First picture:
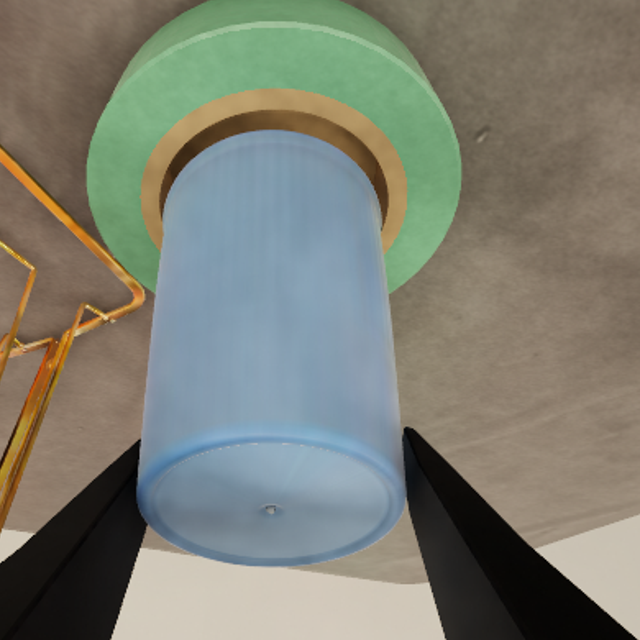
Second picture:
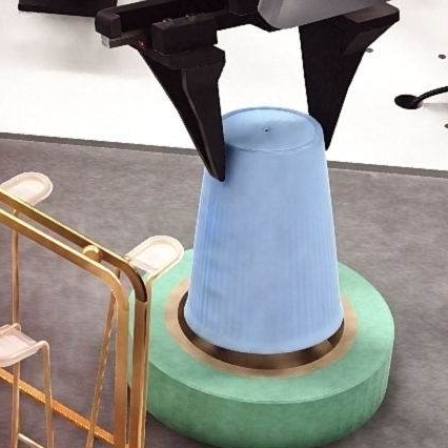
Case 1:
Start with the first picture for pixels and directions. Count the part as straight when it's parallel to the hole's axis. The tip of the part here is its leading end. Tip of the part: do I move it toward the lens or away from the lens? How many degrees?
Toward the lens, 8°
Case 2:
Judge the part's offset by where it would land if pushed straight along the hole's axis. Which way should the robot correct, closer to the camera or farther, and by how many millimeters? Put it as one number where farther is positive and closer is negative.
-4 mm
